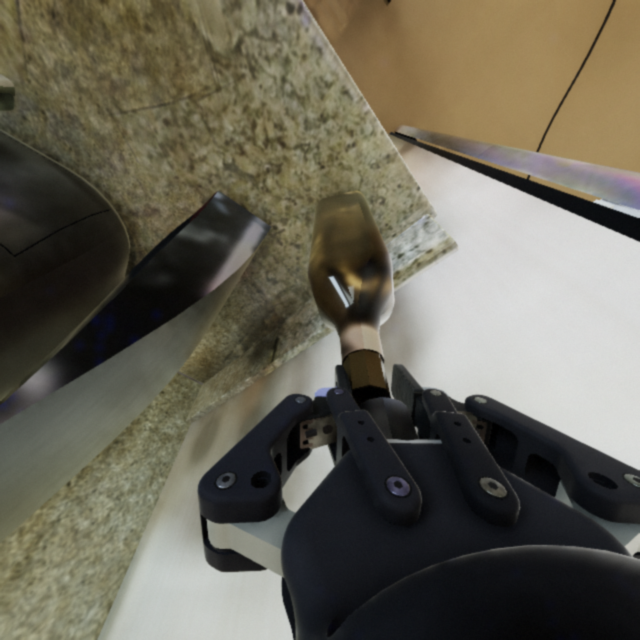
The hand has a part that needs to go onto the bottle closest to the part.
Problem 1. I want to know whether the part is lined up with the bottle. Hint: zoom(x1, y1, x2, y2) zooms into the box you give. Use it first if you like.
zoom(310, 350, 420, 460)
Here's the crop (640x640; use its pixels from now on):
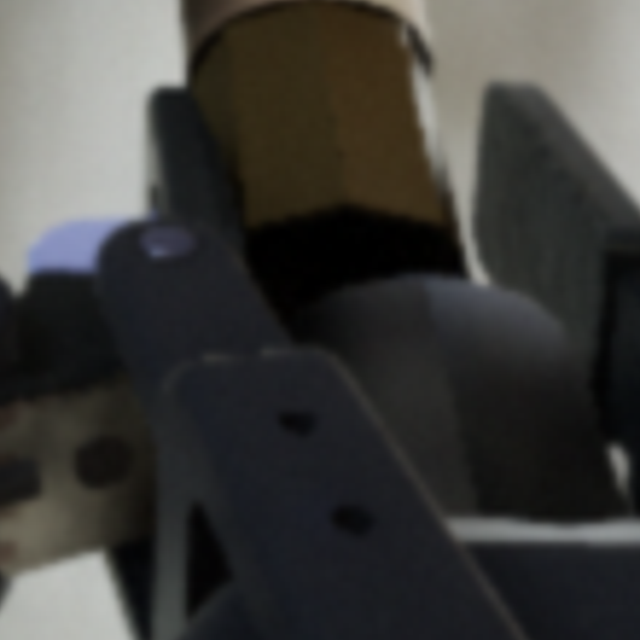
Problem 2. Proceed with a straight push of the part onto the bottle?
No. Swing the part's rear end 5° away from the camera, pivoting on its leading end. Move the part 5.1 mm left and 3.4 mm towards the camera. Then guide it straight on.
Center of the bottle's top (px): [337, 282]
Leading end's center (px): [406, 373]
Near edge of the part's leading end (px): [391, 269]
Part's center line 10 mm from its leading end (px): [427, 473]
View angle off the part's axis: 56°
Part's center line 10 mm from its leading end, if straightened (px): [424, 478]
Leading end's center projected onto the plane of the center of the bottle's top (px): [393, 296]
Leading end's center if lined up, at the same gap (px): [348, 359]
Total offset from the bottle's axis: 6.1 mm
